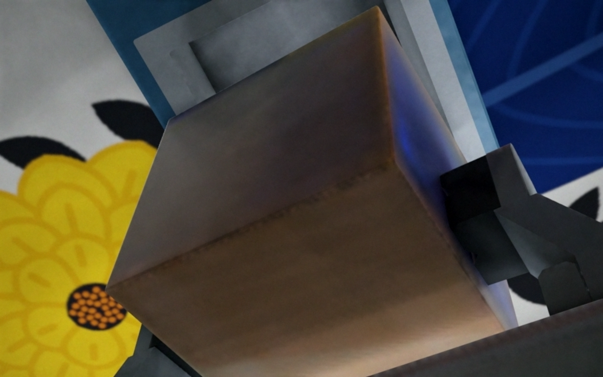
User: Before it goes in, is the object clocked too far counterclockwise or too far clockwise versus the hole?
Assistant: counterclockwise
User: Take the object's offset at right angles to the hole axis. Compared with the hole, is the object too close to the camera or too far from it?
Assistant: Too far
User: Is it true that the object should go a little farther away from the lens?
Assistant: No
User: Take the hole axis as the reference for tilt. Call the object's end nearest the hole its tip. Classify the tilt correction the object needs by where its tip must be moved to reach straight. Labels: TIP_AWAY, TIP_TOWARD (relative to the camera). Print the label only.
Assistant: TIP_AWAY
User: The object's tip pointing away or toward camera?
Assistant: toward
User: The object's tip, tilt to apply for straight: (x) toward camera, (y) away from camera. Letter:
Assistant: y
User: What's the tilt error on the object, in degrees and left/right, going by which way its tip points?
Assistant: 12° right
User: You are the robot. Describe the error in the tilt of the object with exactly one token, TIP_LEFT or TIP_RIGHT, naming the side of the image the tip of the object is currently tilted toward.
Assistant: TIP_RIGHT
